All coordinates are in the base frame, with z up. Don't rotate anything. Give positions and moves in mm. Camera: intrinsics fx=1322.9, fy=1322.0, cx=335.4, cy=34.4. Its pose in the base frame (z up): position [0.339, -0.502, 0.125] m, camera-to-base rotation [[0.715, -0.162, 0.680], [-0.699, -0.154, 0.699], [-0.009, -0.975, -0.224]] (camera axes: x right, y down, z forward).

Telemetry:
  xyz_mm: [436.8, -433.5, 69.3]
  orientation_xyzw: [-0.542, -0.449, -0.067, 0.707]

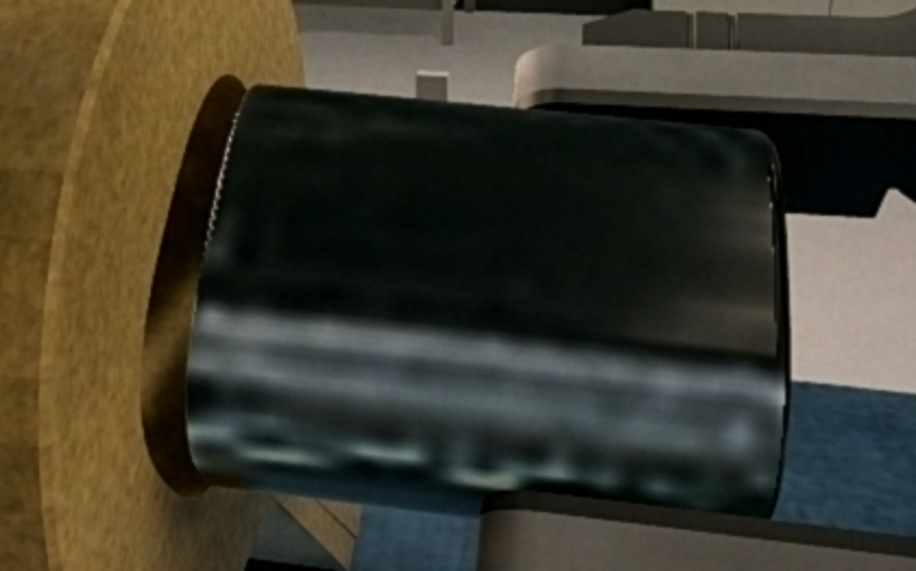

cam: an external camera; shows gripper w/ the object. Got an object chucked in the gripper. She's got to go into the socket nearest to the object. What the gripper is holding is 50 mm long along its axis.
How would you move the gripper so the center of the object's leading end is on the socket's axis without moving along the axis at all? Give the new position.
[436.3, -433.8, 69.1]
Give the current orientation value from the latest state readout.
[-0.542, -0.449, -0.067, 0.707]
